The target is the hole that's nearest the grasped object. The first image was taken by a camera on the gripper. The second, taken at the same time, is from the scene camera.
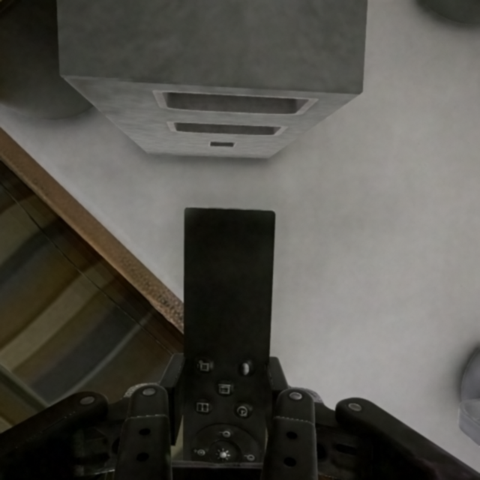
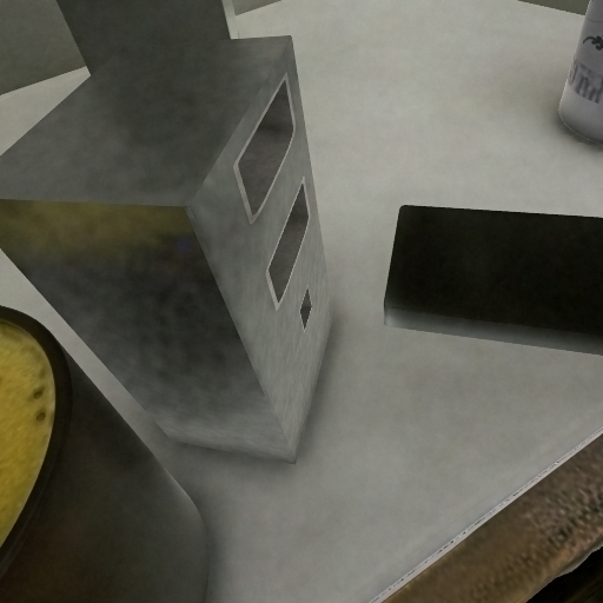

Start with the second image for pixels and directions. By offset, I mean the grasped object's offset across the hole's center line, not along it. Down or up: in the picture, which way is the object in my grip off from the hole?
down
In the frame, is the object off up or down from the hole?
down
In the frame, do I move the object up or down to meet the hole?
up
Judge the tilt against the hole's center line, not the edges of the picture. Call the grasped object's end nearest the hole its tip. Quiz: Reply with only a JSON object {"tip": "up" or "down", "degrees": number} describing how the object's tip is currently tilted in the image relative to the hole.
{"tip": "up", "degrees": 2}
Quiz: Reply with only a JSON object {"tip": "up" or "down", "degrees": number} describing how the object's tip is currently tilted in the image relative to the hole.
{"tip": "up", "degrees": 2}
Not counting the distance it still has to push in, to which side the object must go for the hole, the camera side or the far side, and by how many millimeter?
To the camera side, 9.6 mm.
